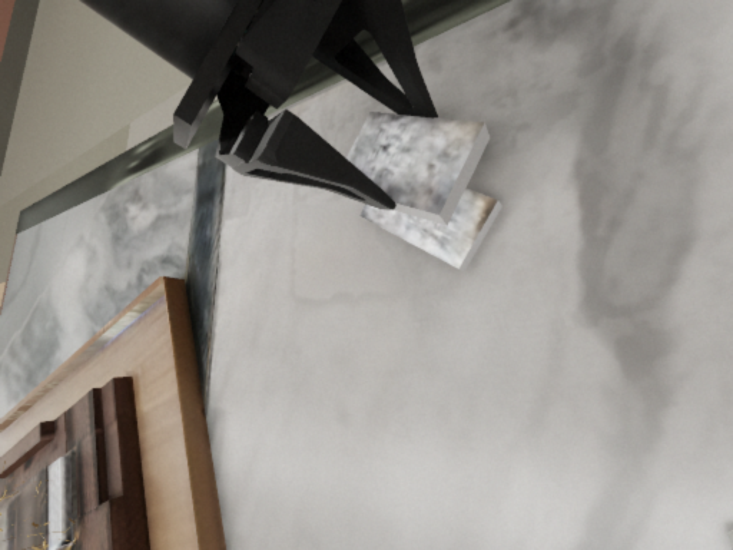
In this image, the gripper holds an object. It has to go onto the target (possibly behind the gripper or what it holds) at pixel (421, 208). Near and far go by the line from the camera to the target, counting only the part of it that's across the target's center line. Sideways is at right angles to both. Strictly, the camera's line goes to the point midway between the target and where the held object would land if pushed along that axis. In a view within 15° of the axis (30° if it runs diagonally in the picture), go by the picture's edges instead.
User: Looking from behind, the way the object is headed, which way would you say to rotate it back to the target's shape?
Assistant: Clockwise.
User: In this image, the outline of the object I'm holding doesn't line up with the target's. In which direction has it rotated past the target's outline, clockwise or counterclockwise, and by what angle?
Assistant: Counterclockwise, 8°.
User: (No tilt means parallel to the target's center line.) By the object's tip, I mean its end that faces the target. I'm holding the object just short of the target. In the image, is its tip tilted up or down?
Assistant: Down
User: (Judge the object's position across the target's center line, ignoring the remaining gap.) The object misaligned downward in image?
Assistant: No
